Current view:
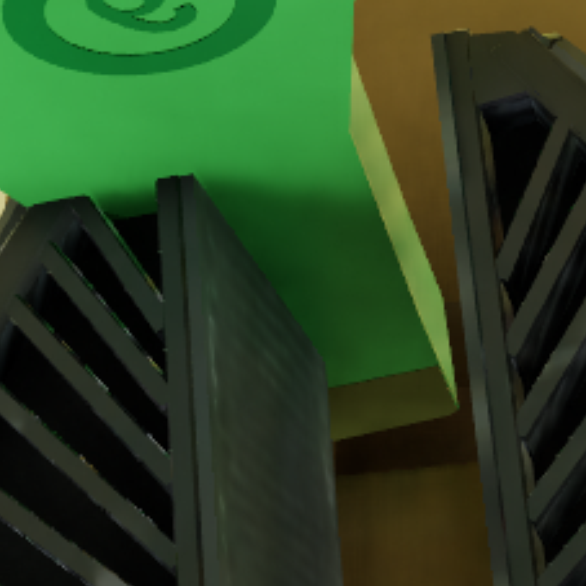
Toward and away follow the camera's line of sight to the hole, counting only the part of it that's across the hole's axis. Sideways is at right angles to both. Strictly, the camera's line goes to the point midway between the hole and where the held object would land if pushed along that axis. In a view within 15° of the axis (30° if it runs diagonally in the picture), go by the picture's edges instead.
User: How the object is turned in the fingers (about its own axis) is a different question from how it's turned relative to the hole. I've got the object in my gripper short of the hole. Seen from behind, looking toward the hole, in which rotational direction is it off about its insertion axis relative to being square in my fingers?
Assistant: Counter-clockwise
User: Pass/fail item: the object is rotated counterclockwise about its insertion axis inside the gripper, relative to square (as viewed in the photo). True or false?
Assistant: True
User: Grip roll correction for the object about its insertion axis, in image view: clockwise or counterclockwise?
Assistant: clockwise
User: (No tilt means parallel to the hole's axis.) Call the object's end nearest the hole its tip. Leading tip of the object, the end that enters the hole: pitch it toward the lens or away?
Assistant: Toward the lens
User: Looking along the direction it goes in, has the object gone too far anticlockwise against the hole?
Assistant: Yes
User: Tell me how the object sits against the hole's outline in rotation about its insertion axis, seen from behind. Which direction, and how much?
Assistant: Counterclockwise, 7 degrees
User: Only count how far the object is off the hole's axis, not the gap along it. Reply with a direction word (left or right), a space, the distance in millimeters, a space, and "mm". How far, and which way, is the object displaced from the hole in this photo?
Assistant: left 2.3 mm
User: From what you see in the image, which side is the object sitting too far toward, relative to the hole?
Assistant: The left
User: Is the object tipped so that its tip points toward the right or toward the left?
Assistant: Its tip points toward the left.
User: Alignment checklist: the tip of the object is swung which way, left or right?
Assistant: left
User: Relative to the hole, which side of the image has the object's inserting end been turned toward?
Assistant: Left
